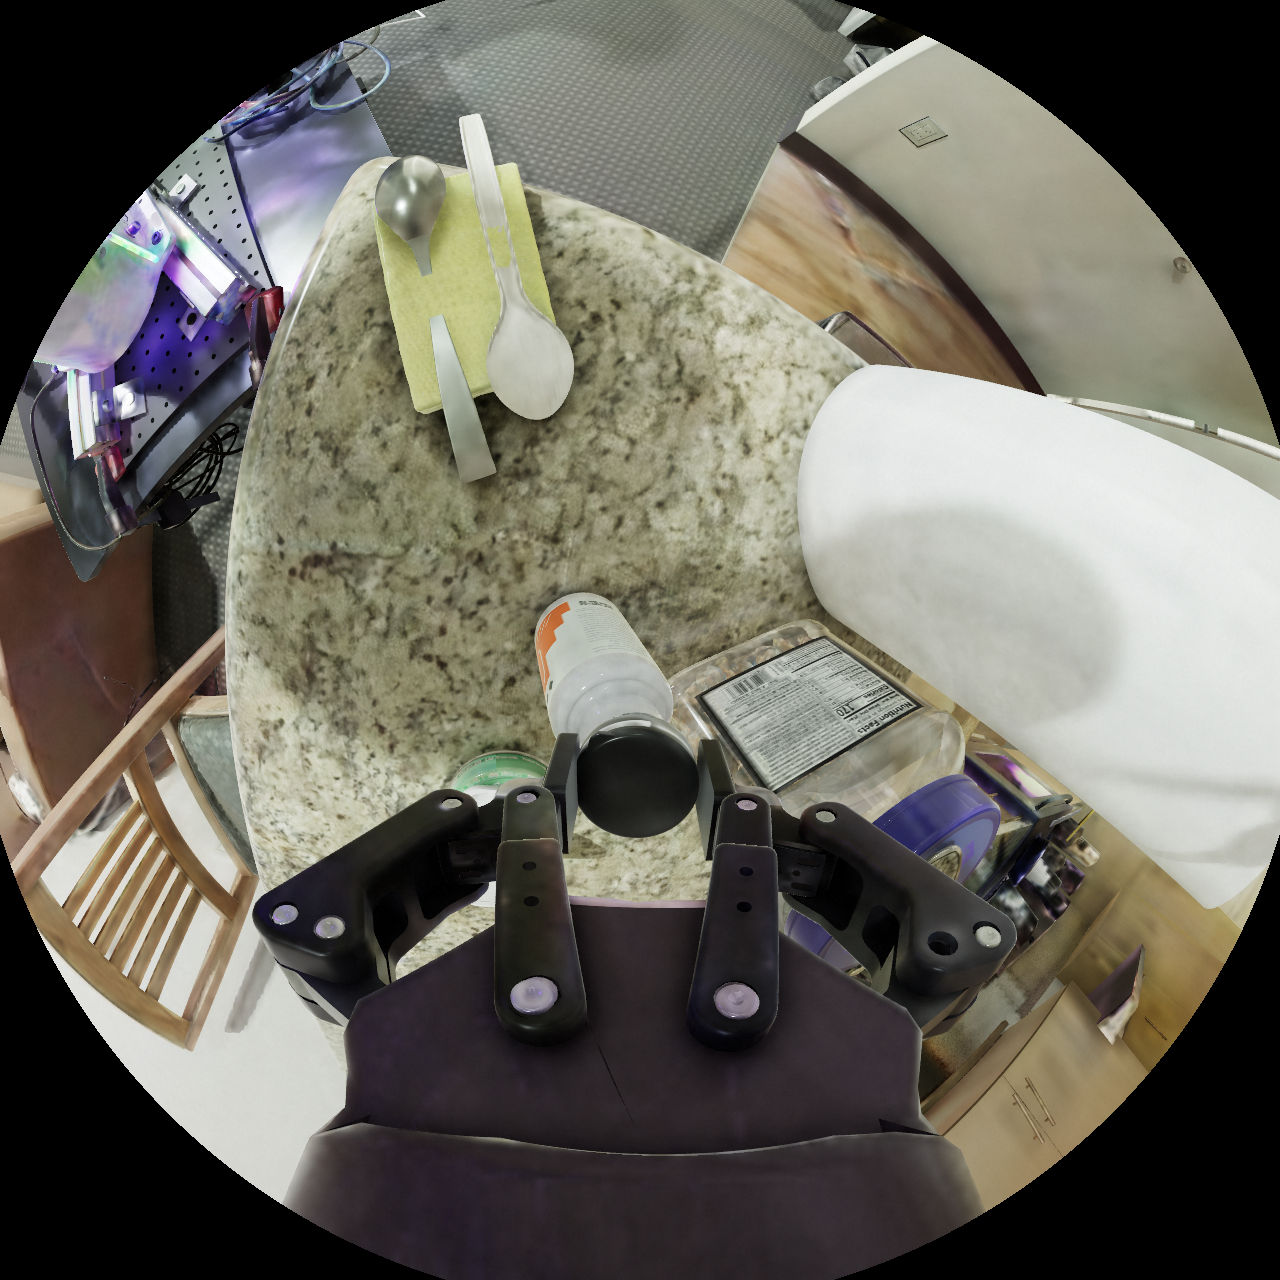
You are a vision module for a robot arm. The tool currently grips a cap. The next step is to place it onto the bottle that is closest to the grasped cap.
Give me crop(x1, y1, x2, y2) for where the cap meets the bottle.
crop(540, 660, 720, 840)
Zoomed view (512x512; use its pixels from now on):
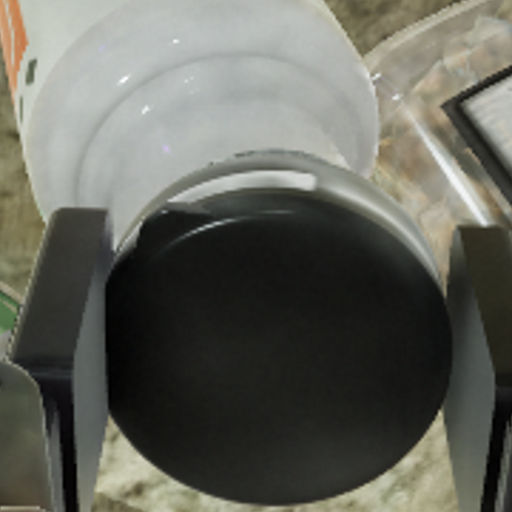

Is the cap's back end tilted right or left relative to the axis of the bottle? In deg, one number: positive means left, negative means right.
+12

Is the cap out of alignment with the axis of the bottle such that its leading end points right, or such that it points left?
right

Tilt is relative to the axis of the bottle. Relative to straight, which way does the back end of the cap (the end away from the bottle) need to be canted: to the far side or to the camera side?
Far side

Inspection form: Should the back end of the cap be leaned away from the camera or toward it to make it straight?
The back end should be leaned 18° away from the camera.
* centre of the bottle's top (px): [252, 255]
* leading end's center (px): [274, 308]
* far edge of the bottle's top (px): [289, 338]
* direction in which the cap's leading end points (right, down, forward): [0.02, -0.20, 0.98]
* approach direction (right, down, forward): [-0.28, -0.41, 0.87]
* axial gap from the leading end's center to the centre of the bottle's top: 10 mm
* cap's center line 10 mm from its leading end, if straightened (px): [298, 363]
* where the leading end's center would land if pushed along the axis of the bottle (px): [252, 259]
